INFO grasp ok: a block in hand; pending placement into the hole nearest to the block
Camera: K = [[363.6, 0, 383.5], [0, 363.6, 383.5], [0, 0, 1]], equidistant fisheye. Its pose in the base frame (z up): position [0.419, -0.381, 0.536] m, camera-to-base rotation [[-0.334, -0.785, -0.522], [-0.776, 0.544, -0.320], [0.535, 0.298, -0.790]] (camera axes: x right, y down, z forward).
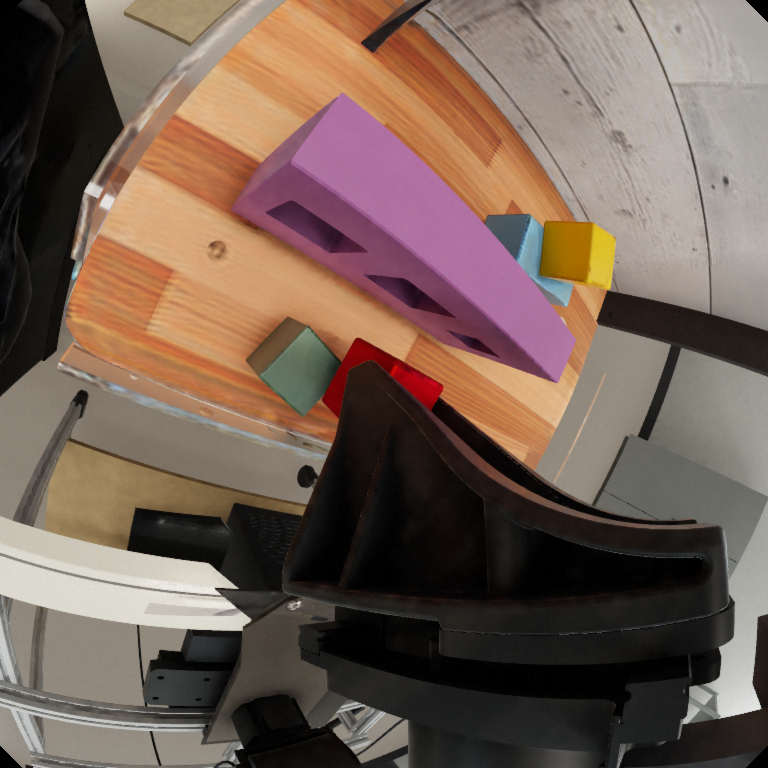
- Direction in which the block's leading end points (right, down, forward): [0.49, -0.87, -0.09]
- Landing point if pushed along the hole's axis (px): (430, 302)

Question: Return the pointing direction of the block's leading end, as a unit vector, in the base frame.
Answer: [0.56, -0.82, 0.08]

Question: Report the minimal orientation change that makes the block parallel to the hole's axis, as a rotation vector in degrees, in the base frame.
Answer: [4, 2, 0]

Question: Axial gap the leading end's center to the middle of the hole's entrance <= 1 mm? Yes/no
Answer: No
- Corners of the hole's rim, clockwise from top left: (361, 273), (405, 278), (457, 318), (410, 307)

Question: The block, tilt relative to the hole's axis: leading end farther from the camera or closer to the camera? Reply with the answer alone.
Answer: Closer

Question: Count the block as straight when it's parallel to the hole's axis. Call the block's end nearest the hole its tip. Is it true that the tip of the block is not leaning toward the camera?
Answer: No

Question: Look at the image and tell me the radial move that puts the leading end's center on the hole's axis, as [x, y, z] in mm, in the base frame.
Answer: [3.1, 2.1, -10.3]
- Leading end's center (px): (400, 360)

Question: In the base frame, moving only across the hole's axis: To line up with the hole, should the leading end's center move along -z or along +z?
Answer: -z
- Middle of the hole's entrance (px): (408, 295)

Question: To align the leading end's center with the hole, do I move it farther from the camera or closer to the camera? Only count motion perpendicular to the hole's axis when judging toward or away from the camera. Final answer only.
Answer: Farther

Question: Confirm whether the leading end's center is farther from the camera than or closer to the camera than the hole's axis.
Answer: Closer

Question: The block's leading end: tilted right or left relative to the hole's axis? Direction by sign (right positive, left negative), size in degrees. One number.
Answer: 2

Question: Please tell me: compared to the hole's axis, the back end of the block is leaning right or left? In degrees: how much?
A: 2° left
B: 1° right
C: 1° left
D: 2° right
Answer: A
